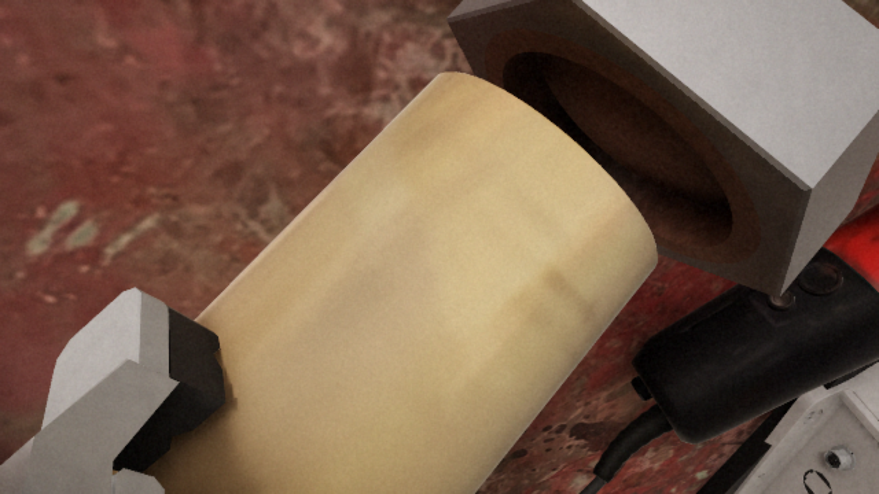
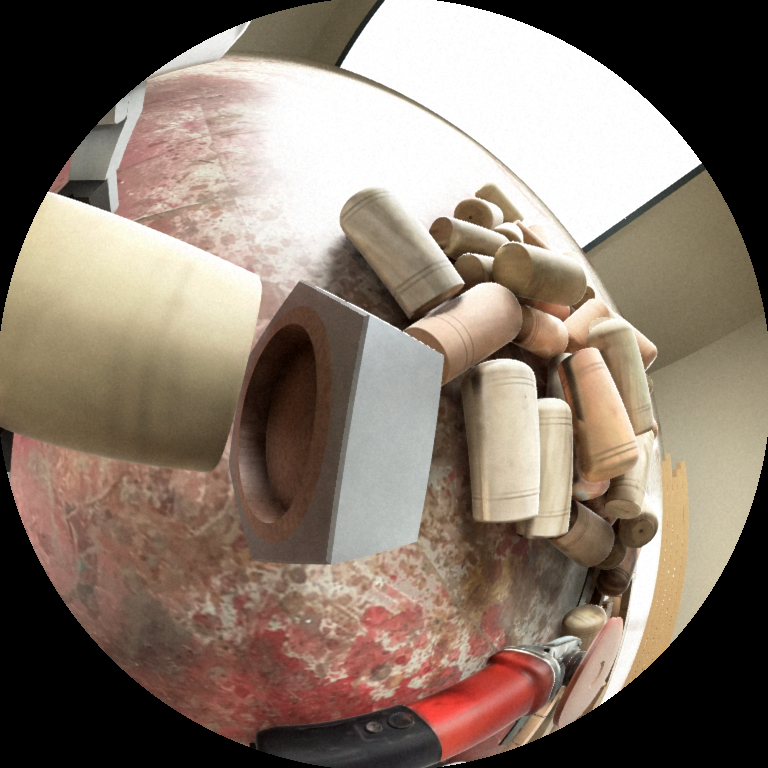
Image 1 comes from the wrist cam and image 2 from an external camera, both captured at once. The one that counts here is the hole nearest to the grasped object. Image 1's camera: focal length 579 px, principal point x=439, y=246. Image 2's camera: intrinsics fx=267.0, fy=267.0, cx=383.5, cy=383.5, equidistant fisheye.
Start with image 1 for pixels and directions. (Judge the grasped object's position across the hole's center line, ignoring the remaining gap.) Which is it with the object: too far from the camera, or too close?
Too close to the camera, 8.3 mm.
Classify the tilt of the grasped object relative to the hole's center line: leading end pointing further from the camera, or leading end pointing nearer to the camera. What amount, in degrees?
0°
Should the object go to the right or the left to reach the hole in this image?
The right
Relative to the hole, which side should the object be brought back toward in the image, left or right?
Right
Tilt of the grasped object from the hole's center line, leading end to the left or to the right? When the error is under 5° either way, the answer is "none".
none
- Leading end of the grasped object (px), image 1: x=541, y=174
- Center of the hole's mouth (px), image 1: x=606, y=156
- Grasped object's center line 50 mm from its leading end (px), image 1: x=372, y=363
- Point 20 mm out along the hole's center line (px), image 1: x=546, y=226
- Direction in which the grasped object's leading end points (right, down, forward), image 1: [0.67, -0.74, 0.06]
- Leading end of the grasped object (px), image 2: x=224, y=371
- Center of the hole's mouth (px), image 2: x=265, y=420
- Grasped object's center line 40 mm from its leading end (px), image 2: x=98, y=334
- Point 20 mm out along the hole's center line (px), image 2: x=199, y=406
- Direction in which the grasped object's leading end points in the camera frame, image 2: [0.70, 0.23, 0.67]
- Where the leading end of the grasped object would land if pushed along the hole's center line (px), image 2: x=269, y=383
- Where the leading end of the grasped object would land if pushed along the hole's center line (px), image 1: x=588, y=121
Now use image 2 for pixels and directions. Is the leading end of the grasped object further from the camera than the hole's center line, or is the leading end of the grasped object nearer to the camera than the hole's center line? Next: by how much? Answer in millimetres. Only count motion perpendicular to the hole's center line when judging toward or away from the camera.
Further, 3.1 mm
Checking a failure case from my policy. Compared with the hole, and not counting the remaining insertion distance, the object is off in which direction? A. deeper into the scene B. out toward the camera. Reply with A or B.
A
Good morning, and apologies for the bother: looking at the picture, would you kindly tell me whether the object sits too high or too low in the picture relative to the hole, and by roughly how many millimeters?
Too high, by 10.9 mm
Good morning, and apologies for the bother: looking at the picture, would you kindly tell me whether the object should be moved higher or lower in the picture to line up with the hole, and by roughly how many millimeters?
Lower, by 10.9 mm
